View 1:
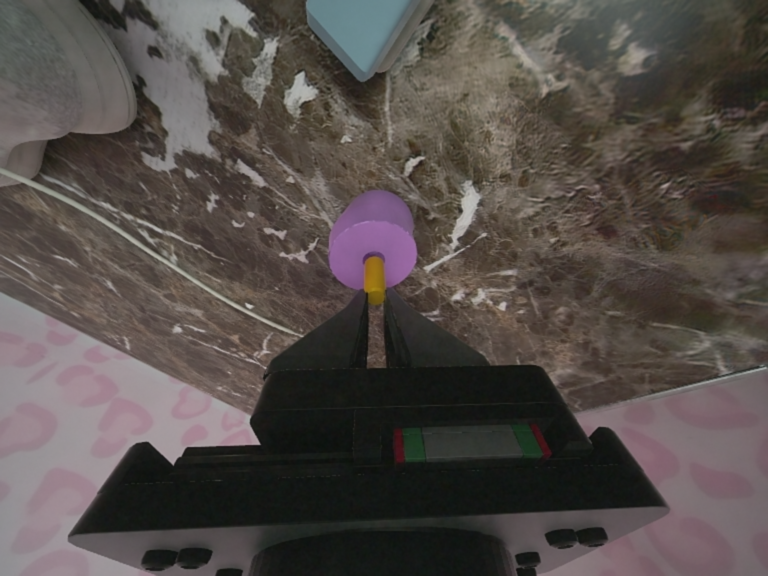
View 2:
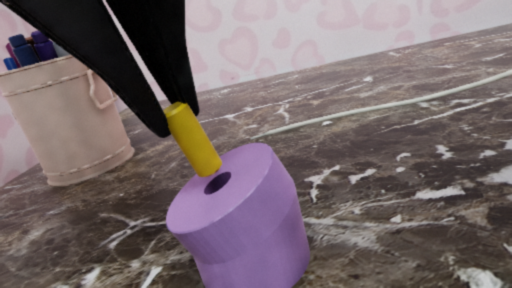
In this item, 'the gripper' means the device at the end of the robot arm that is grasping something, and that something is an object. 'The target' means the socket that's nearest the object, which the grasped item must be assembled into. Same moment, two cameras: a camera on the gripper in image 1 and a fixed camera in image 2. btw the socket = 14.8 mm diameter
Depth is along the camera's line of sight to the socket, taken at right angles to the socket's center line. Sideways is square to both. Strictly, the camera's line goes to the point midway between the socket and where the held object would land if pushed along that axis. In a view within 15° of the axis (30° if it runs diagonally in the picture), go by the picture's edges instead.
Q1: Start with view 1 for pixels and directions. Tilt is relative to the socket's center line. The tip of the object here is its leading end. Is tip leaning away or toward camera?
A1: away

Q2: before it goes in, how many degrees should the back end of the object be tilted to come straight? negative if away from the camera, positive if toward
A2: -7°

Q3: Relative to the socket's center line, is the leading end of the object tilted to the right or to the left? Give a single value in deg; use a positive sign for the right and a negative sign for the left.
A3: 4

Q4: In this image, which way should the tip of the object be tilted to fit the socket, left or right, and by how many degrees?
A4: Left, 4 degrees

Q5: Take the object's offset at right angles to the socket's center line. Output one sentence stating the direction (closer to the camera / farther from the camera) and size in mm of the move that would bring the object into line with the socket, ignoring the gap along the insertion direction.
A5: Move it 4.2 mm farther from the camera.

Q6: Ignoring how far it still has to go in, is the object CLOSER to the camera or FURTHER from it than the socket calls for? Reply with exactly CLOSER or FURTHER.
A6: CLOSER

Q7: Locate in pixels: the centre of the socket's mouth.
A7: [373, 260]

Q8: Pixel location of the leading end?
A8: [374, 263]

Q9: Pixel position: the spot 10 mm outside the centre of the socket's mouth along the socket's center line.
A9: [375, 270]

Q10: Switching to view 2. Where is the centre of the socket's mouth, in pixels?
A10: [217, 182]

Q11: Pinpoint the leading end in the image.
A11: [211, 170]

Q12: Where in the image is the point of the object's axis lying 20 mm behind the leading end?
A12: [187, 132]

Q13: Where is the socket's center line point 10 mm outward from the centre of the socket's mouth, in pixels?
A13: [204, 166]

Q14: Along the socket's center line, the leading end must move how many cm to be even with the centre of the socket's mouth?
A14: 0.82 cm

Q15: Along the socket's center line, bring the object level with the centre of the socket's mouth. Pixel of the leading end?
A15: [221, 183]

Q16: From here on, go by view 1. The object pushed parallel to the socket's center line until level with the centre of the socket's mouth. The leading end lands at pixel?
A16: [372, 255]
